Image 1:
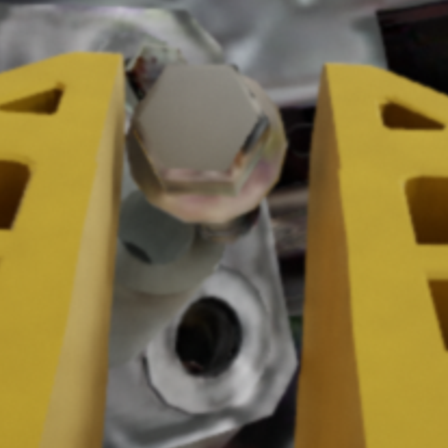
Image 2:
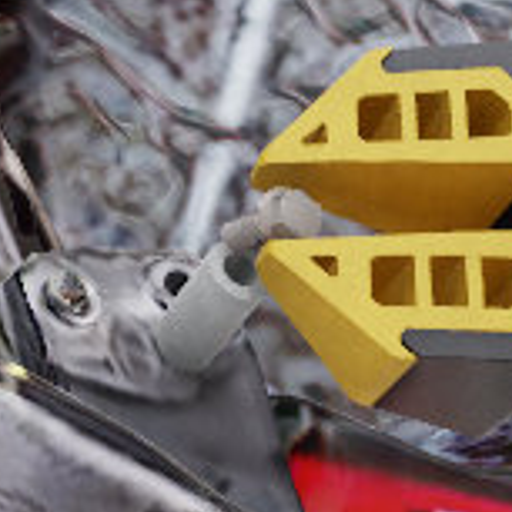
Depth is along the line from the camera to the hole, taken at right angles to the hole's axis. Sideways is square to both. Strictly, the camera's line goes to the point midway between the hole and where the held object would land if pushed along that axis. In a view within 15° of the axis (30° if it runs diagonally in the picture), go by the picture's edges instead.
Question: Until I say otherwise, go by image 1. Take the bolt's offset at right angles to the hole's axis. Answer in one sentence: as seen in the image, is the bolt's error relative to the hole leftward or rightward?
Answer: Its error is rightward.
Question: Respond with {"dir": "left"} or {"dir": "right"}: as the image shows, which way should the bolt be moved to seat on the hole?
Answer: {"dir": "left"}
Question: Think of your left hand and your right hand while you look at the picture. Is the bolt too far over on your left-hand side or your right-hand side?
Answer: It's too far over on the right-hand side.
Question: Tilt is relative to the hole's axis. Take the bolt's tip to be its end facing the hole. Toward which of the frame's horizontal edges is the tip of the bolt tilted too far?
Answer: Toward the top edge
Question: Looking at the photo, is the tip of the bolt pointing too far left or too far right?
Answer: It's pointing too far right.
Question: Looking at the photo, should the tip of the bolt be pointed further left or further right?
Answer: It should be pointed further left.
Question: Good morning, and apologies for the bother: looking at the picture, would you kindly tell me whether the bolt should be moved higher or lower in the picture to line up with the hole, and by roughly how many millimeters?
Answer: Lower, by 1.2 mm
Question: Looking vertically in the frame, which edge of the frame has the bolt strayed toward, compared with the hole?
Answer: The top edge
